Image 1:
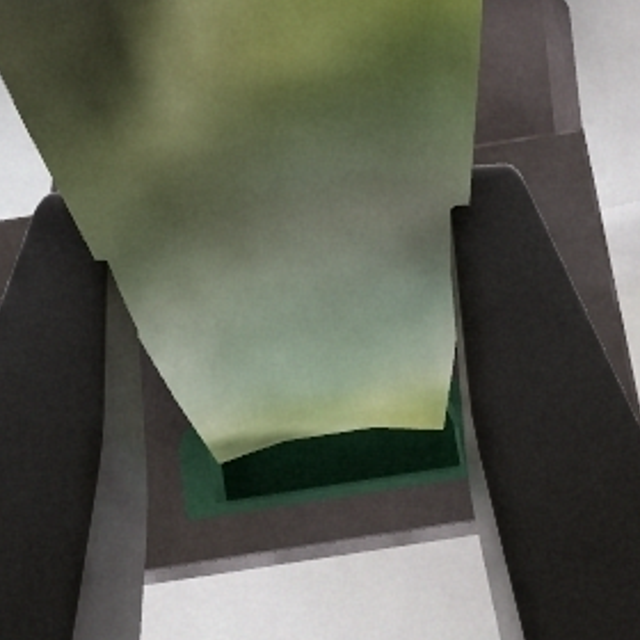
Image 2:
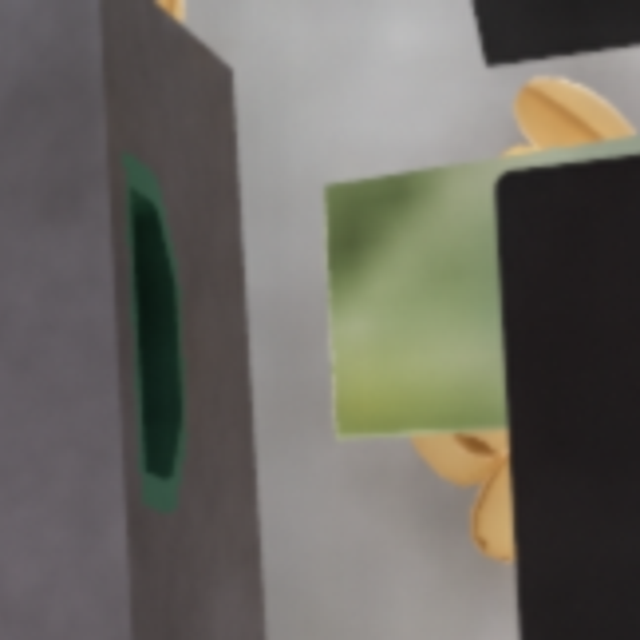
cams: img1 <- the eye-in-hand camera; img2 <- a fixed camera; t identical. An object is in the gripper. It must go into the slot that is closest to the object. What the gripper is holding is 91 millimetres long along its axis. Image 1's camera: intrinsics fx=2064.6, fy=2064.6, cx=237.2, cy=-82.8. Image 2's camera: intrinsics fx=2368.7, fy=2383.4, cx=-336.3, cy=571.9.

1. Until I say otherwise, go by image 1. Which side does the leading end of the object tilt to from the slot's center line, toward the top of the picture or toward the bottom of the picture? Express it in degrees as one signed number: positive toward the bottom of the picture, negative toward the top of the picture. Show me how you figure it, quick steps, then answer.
Leading end at (326, 416)
50 mm back along its center line: (274, 161)
If it were straight, that would be at (285, 330)
The difference has a component of 172.4 px toward the top of the picture
At about 18.04 px/mm, that's 172.4 / 18.04 = 9.6 mm
Its tail end leans asin(9.6 / 50) = 11° that way, so its leading end points toward the bottom of the picture
Answer: 11
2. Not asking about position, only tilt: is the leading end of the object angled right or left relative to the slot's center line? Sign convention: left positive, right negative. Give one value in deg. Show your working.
Leading end at (326, 416)
50 mm back along its center line: (274, 161)
If it were straight, that would be at (285, 330)
The difference has a component of 10.6 px left
At about 18.05 px/mm, that's 10.6 / 18.05 = 0.6 mm
Its tail end leans asin(0.6 / 50) = 1° that way, so its leading end points right
Answer: -1
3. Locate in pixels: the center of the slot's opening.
(331, 430)
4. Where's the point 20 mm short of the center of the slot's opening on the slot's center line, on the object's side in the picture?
(319, 407)
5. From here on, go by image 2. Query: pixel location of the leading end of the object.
(325, 316)
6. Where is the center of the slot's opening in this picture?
(158, 339)
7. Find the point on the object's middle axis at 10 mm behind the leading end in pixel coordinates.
(476, 303)
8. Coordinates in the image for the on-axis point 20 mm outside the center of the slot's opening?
(438, 297)
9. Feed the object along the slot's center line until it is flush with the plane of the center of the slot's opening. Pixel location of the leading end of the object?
(158, 341)
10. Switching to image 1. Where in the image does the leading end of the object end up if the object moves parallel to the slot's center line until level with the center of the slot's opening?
(333, 430)
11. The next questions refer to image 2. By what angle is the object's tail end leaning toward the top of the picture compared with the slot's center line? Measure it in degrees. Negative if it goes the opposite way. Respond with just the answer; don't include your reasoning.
-3
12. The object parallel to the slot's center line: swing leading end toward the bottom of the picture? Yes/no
yes
